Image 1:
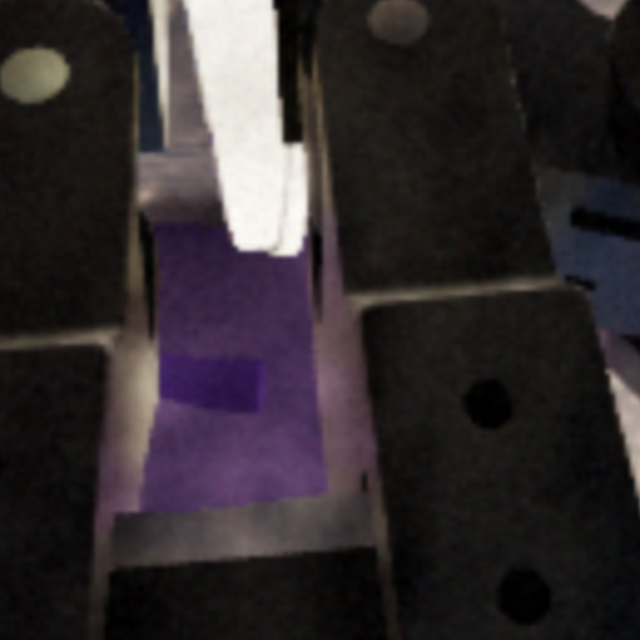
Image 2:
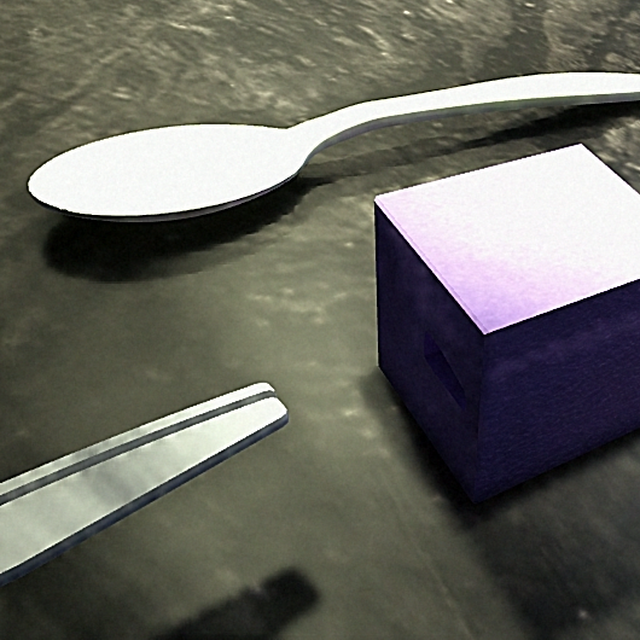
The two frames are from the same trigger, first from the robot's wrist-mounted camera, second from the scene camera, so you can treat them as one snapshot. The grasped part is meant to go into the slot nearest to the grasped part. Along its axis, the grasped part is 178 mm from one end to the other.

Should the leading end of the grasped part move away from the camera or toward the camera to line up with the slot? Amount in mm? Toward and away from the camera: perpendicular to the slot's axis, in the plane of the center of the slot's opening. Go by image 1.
away, 0.9 mm

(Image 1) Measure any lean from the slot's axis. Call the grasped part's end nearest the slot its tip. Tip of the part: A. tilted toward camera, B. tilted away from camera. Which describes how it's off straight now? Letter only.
B

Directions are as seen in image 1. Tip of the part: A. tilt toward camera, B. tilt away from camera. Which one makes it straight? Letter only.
A

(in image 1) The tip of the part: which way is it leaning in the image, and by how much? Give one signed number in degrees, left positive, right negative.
-8°

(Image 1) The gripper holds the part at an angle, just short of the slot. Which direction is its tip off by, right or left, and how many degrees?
Right, 8 degrees
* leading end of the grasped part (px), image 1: [267, 243]
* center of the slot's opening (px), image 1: [202, 384]
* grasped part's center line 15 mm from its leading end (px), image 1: [262, 137]
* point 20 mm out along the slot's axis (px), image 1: [222, 254]
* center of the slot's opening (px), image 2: [444, 370]
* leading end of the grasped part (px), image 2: [277, 401]
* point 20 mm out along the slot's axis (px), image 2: [315, 418]
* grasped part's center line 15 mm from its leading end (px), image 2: [169, 452]
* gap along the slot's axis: 23.6 mm
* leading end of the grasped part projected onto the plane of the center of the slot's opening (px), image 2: [432, 346]
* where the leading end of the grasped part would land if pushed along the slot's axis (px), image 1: [241, 397]
